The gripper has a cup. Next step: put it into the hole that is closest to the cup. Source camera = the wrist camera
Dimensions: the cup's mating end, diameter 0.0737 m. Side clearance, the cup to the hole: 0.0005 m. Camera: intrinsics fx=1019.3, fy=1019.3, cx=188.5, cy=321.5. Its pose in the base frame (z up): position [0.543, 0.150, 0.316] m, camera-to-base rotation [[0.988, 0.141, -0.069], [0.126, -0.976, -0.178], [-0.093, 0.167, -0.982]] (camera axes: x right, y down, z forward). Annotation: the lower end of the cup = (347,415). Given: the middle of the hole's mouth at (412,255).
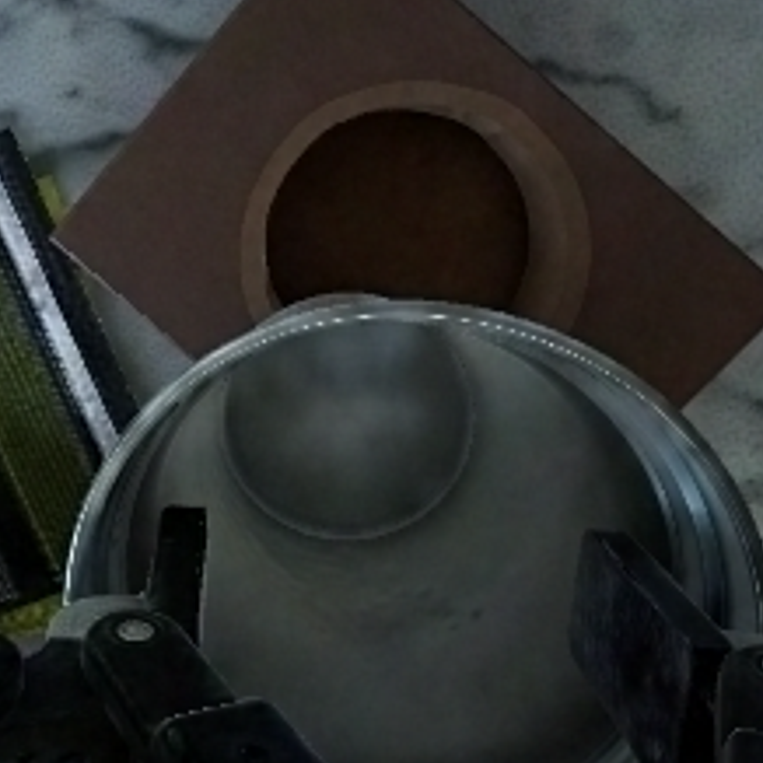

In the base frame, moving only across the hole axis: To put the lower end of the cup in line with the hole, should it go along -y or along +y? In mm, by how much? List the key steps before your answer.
Move right ≈ 15.0 mm, along [0.99, 0.13, 0.00]
Move toward the bottom of the picture ≈ -40.9 mm, along [0.13, -0.99, 0.00]
y: 15.0 × 0.13 + -40.9 × -0.99 = 42.4 mm
So: +y, 42.4 mm
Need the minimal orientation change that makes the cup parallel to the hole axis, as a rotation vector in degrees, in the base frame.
[0, -1, 0]
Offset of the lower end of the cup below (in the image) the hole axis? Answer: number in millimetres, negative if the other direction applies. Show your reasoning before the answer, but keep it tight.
Leading end at (347,415), hole at (412,255)
Gap along the axis ≈ 0.6 mm
Pushed straight in, it lands at (347,414)
Its miss has a component of 160.2 px toward the bottom of the picture
Scale that way ≈ 3.92 px/mm
Offset = 160.2 / 3.92 = 40.9 mm
So: 40.9
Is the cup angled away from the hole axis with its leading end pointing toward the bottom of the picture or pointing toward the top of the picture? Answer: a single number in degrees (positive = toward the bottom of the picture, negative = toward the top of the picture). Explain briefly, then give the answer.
Leading end at (347,415)
50 mm back along its center line: (364,479)
If it were straight, that would be at (361,477)
The difference has a component of 1.8 px toward the bottom of the picture
At about 4.65 px/mm, that's 1.8 / 4.65 = 0.4 mm
Its rear end leans asin(0.4 / 50) = 0° that way
So: 0
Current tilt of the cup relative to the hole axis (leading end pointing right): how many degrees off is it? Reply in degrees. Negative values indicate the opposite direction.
-1
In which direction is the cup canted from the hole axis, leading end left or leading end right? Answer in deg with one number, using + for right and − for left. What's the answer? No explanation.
-1
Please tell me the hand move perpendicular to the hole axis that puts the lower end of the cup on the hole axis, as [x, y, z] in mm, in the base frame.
[9.7, 42.4, 0.0]
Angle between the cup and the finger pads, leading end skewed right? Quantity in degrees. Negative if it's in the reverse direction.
3
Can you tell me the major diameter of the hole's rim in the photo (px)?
307 px
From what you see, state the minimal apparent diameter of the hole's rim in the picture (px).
297 px
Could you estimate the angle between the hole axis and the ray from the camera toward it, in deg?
9 deg
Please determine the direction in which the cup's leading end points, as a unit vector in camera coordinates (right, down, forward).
[0.08, -0.18, 0.98]
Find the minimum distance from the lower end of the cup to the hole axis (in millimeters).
43.5 mm
